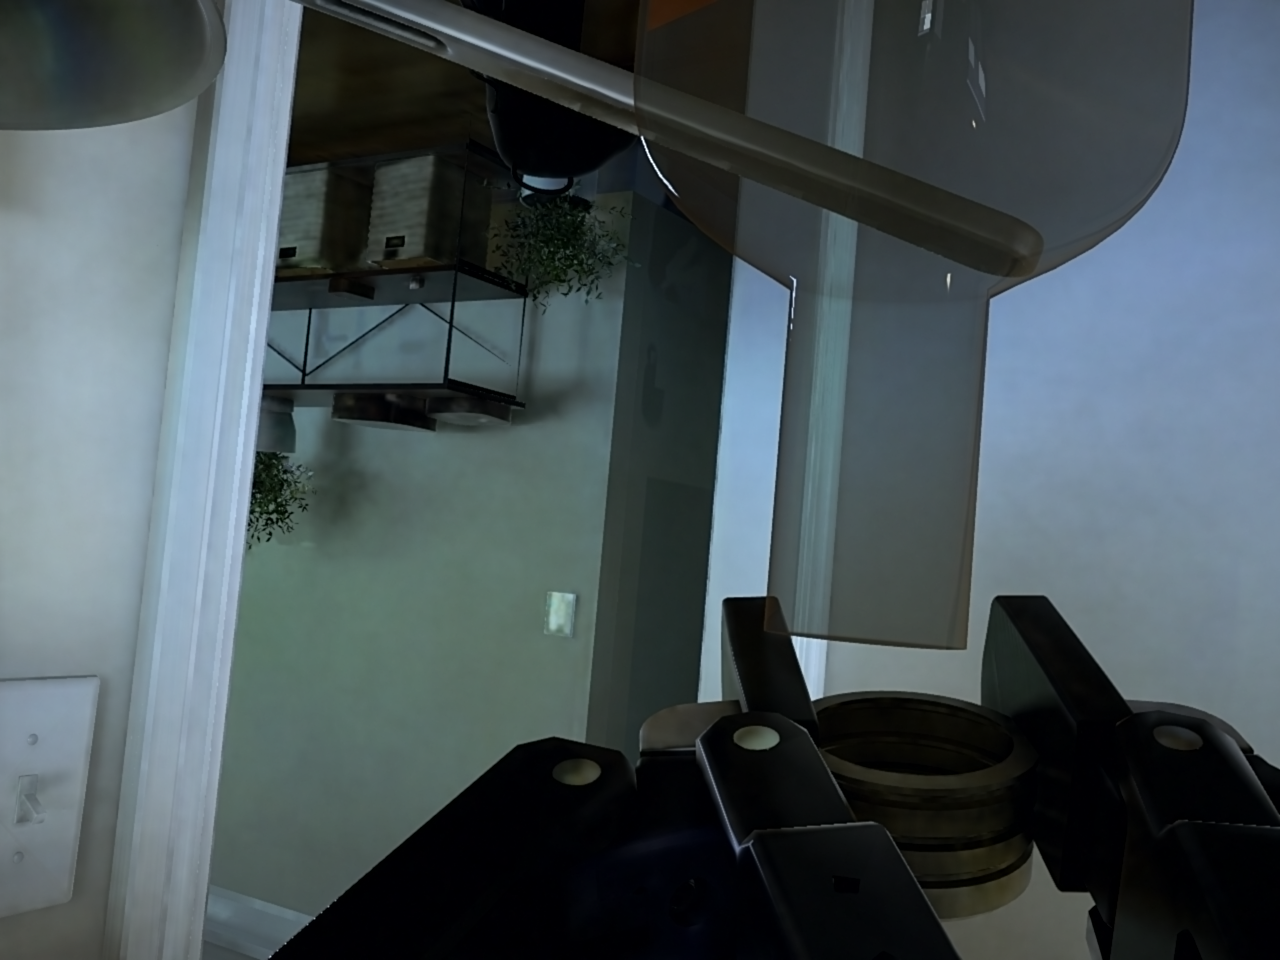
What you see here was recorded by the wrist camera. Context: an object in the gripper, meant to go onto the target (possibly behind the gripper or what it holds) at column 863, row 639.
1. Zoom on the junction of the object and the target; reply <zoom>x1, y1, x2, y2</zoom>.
<zoom>630, 350, 1240, 960</zoom>
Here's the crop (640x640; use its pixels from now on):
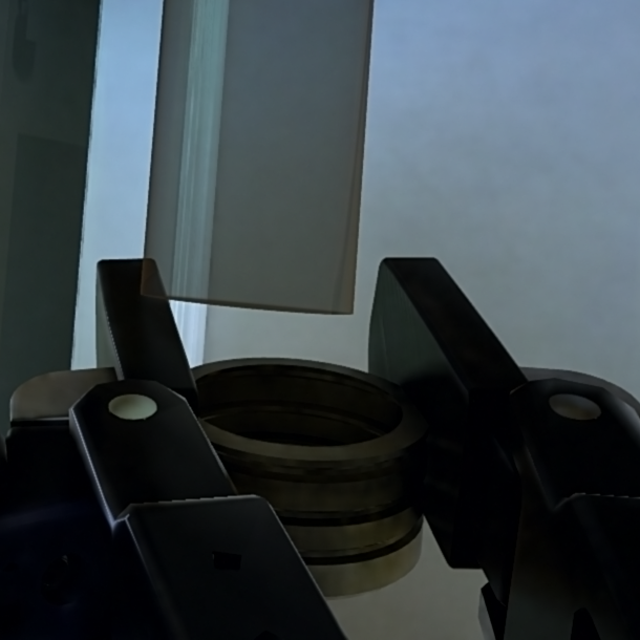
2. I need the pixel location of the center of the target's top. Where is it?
(245, 303)
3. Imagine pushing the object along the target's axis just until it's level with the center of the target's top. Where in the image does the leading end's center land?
(298, 308)
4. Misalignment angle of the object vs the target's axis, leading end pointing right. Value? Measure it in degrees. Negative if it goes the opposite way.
-2
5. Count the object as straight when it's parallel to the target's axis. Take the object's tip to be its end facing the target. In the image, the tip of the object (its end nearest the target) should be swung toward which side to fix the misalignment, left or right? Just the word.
right
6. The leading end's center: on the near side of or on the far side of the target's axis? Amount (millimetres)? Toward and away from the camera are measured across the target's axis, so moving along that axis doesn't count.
Hard to tell from this view: probably between 3.0 mm to the near side and 9.0 mm to the far side. I'd look again from closer, or from another side.
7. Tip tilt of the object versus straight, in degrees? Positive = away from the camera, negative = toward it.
-15°
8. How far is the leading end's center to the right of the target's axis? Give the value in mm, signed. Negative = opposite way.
+6.2
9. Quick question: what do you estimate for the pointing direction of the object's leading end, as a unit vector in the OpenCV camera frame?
[0.00, -0.98, -0.19]
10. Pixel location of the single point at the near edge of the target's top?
(242, 308)
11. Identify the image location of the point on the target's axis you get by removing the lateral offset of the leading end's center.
(238, 395)
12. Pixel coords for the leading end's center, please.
(292, 402)
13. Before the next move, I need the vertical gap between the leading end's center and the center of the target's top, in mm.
10.9 mm
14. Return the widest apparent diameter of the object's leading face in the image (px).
271 px
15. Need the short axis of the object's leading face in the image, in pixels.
100 px
